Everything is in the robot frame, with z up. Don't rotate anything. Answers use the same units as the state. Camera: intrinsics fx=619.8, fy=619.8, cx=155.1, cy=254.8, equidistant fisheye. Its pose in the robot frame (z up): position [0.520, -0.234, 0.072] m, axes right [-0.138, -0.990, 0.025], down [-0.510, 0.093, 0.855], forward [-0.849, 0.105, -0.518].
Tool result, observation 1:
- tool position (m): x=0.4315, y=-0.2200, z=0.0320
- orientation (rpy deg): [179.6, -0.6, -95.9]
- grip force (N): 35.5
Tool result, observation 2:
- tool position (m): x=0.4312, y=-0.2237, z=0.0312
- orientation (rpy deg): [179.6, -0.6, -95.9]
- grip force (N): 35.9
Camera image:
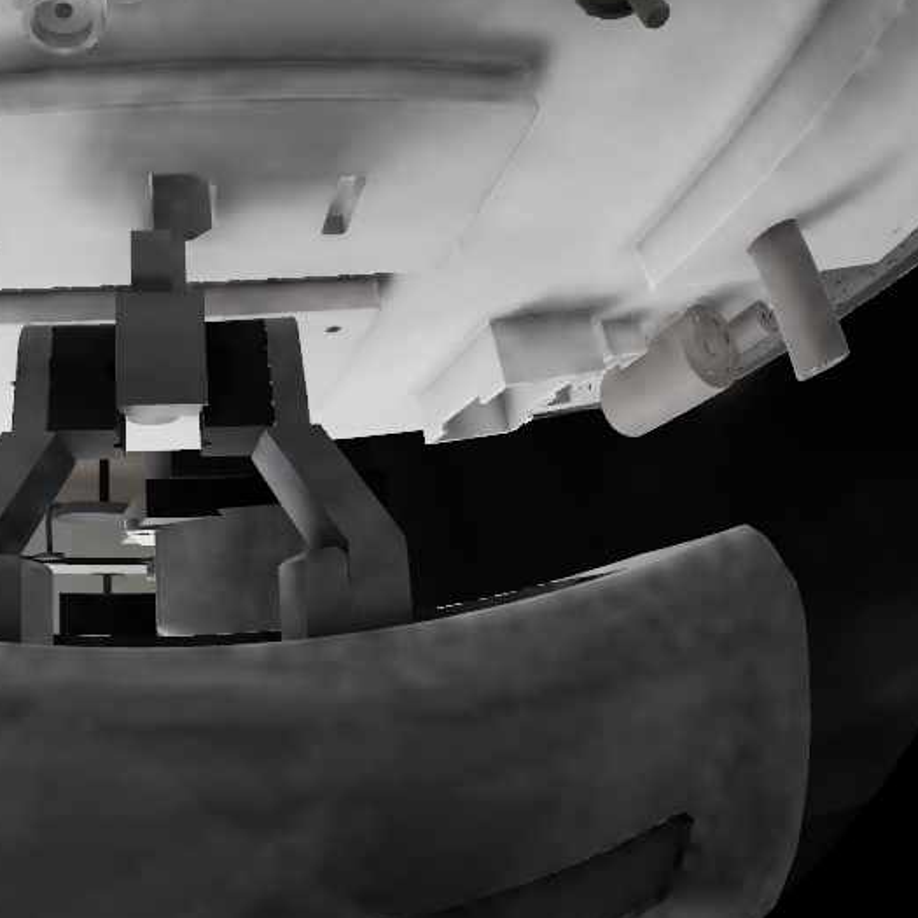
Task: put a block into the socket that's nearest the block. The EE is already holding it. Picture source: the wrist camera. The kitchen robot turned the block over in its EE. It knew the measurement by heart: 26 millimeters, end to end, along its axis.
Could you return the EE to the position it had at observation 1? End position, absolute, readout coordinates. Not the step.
x=0.4315, y=-0.2200, z=0.0320
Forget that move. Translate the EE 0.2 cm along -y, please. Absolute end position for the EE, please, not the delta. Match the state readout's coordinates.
x=0.4312, y=-0.2257, z=0.0312
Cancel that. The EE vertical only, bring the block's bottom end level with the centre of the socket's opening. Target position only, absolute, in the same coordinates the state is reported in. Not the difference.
x=0.4312, y=-0.2237, z=0.0260
